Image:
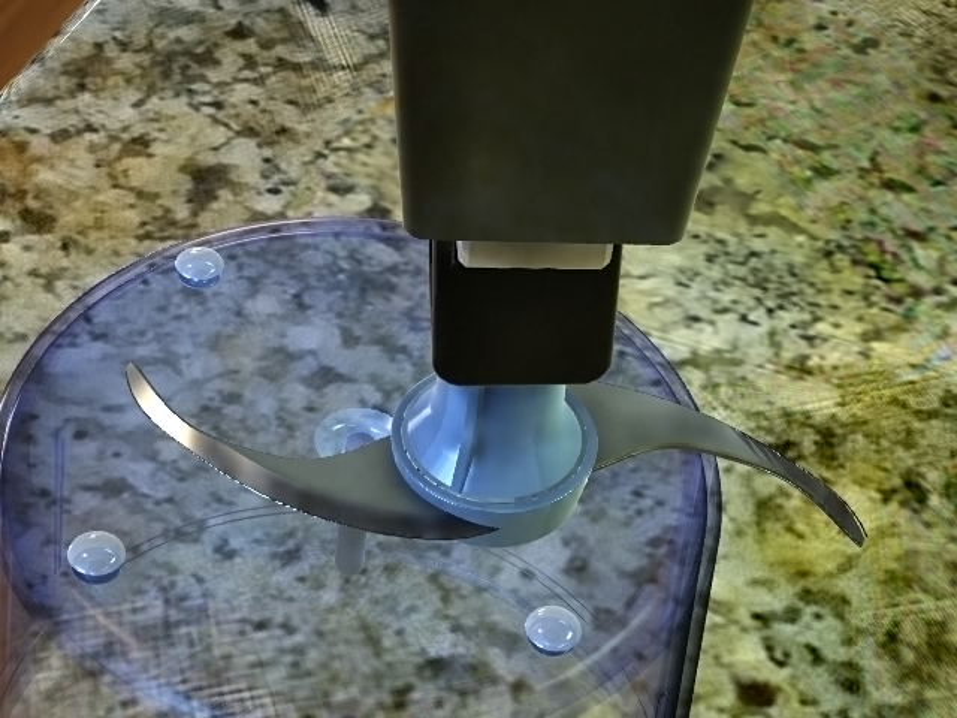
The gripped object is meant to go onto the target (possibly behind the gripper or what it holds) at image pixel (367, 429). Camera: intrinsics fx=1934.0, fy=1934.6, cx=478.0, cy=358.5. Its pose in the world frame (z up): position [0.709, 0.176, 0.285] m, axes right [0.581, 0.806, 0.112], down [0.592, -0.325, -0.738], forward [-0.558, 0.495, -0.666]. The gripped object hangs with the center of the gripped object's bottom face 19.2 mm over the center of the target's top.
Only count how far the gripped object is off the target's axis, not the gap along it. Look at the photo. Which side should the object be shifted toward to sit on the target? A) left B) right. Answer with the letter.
A
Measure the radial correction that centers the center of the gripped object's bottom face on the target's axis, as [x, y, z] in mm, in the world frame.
[-32.6, 2.6, 0.0]
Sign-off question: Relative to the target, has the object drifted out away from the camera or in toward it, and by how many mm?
In toward the camera, 27 mm
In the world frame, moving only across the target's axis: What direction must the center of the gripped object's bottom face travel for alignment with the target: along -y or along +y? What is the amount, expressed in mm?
+y, 3 mm
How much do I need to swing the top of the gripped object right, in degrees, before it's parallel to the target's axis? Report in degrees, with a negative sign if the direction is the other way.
1
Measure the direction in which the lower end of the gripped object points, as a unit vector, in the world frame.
[0.00, 0.03, -1.00]
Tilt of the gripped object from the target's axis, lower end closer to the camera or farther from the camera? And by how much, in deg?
farther, 1 deg
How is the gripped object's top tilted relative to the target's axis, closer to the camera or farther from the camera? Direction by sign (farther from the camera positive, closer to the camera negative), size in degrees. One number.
-1
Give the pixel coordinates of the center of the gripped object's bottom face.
(488, 480)
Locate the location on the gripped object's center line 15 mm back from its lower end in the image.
(498, 405)
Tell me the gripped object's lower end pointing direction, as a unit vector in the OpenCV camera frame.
[-0.08, 0.72, 0.68]
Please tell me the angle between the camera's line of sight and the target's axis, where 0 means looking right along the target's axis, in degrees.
46 deg
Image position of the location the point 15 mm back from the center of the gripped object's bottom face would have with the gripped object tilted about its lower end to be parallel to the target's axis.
(501, 403)
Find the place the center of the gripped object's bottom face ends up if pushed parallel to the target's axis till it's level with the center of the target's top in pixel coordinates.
(473, 570)
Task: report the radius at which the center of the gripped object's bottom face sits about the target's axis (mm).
33 mm
